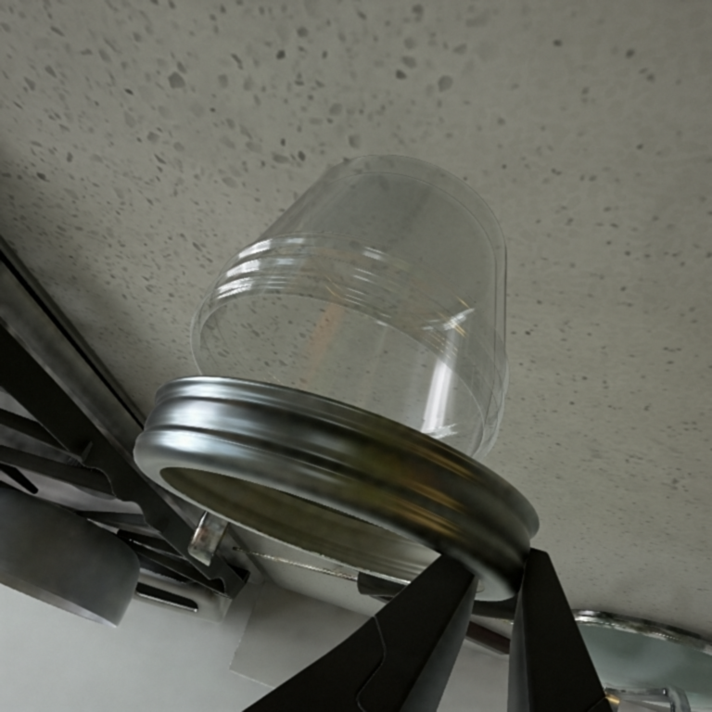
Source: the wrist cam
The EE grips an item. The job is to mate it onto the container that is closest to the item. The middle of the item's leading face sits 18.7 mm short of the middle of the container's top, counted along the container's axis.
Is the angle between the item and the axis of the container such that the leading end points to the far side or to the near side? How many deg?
9 degrees to the near side
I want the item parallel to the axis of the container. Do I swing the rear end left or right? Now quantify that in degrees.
2 degrees left
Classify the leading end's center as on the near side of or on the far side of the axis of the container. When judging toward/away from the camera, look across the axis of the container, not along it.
Near side
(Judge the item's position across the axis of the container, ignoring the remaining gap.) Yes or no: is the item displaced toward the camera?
Yes
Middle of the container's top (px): [333, 403]
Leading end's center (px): [340, 471]
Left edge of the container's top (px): [187, 344]
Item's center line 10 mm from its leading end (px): [325, 513]
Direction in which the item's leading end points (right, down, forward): [0.31, -0.84, 0.43]
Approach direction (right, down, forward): [0.32, -0.76, 0.56]
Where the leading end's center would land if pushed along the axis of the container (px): [365, 406]
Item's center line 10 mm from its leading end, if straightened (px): [325, 510]
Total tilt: 9 degrees
